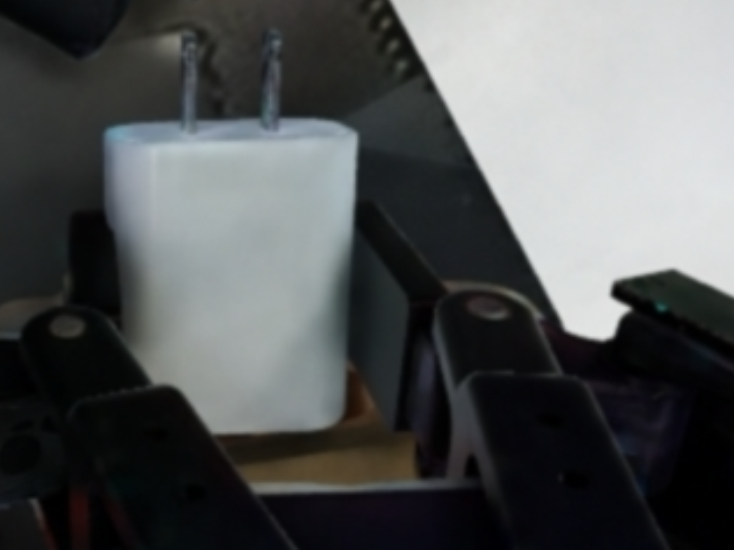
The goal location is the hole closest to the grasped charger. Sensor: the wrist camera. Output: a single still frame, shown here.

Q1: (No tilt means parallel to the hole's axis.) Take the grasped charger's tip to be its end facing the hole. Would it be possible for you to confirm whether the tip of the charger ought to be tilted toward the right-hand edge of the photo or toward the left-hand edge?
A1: It ought to be tilted toward the right-hand edge.

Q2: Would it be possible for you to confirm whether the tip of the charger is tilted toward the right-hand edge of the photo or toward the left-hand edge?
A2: It is tilted toward the left-hand edge.

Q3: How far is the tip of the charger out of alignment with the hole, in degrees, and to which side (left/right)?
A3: 7.7 degrees, left

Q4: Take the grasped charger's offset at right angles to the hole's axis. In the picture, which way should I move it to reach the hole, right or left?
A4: right

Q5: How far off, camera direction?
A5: 9.9 mm too close to the camera.

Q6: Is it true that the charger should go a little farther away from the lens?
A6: Yes

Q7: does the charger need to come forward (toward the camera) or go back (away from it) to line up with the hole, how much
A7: back, 9.9 mm
